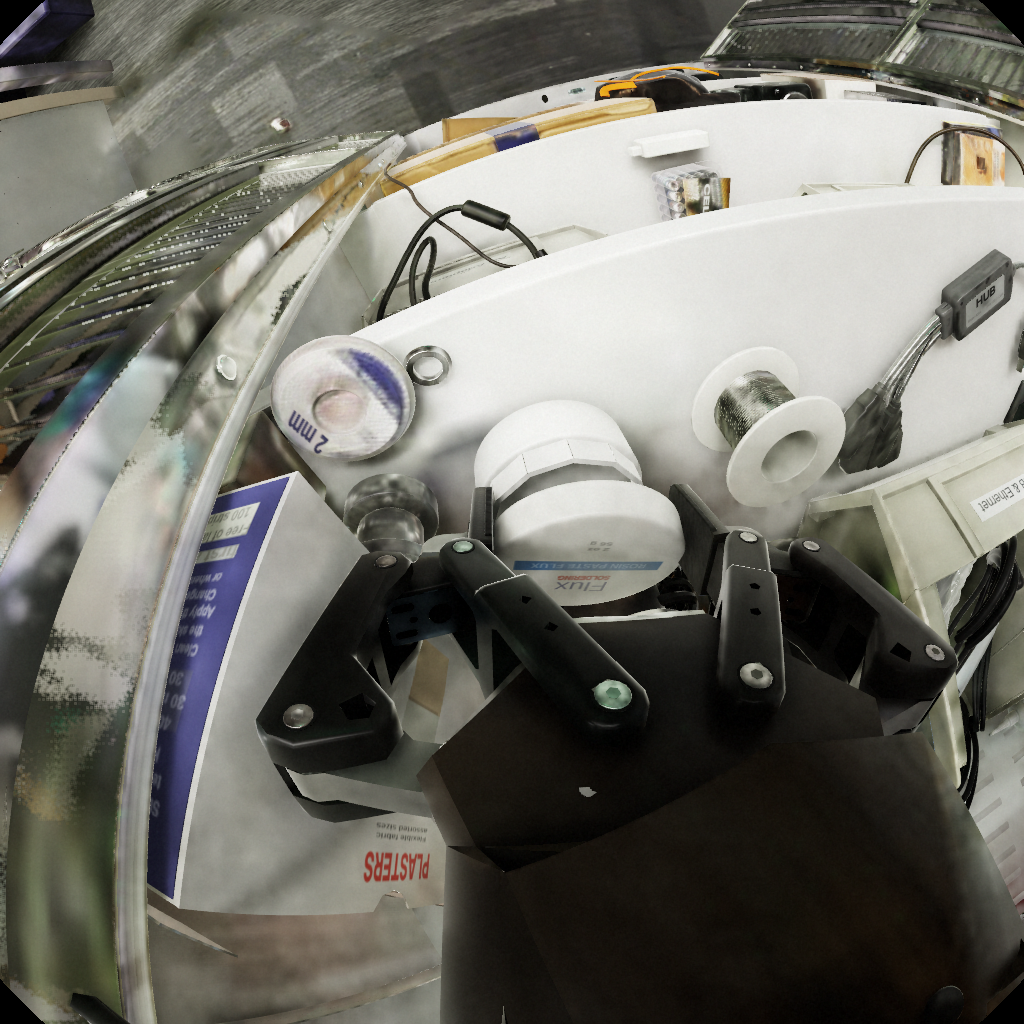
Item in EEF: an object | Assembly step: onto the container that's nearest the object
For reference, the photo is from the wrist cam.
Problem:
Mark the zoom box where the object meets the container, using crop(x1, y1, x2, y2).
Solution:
crop(410, 370, 720, 680)
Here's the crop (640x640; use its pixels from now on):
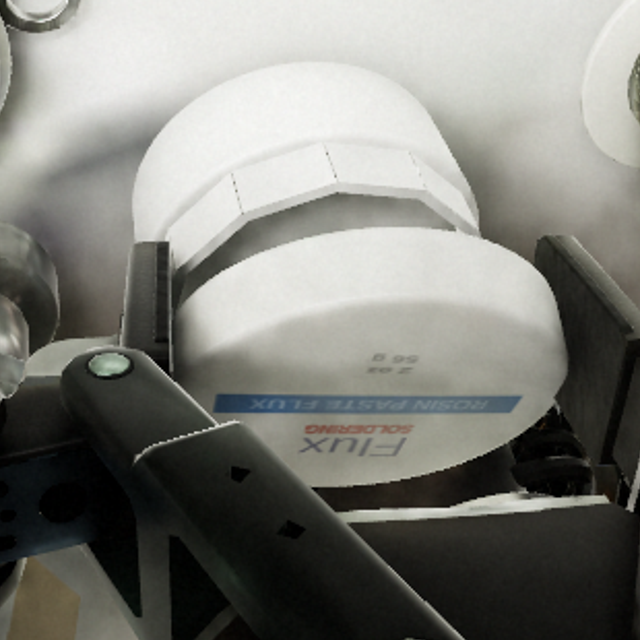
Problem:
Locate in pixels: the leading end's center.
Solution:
(360, 341)
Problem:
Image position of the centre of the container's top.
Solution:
(327, 309)
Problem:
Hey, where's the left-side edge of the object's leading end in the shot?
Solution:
(171, 373)
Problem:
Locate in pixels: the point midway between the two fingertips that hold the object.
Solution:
(351, 277)
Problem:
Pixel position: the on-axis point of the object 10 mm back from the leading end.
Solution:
(368, 396)
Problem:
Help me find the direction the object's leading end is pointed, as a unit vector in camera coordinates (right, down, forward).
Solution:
[-0.04, -0.84, 0.55]
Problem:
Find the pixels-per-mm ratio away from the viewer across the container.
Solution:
3.7
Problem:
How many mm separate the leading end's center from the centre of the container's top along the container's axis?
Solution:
9.5 mm
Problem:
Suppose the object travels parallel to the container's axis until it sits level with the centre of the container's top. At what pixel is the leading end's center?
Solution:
(346, 298)
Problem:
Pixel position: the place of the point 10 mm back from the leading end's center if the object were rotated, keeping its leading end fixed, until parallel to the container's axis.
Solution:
(376, 390)
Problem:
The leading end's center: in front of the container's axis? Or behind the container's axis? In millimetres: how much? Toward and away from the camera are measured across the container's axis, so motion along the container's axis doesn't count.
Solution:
In front, 1.4 mm
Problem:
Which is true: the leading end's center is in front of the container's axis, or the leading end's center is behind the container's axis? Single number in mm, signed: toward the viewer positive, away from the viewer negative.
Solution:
1.4
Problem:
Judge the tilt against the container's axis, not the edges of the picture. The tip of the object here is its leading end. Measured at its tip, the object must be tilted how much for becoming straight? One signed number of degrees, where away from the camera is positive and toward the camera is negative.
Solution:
+7°
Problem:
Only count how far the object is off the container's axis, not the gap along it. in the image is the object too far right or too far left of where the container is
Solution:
too far right
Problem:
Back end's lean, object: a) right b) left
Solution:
b
